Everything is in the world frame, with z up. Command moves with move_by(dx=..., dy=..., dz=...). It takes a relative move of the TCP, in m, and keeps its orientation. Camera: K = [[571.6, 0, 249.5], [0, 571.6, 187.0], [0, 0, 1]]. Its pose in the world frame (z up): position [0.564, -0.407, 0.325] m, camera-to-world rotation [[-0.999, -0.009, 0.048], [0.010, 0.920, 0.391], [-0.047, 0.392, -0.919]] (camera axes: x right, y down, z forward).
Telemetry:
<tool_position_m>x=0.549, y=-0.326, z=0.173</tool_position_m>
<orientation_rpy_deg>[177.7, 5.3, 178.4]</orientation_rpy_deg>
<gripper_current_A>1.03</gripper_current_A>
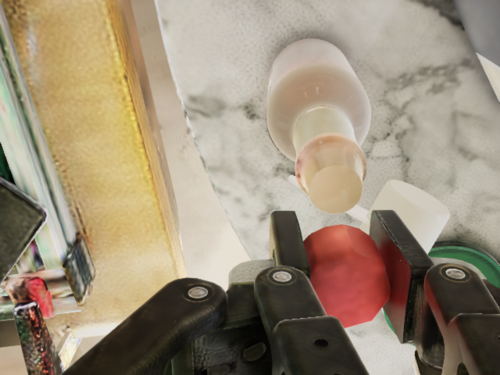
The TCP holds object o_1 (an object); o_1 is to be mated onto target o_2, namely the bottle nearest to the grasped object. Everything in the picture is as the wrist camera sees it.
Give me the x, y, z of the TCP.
x=0.549, y=-0.326, z=0.173
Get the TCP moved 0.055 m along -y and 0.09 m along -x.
move_by(dx=-0.090, dy=-0.055, dz=0.000)
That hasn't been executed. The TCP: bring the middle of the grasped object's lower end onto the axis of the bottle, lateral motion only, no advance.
move_by(dx=-0.003, dy=-0.007, dz=0.000)
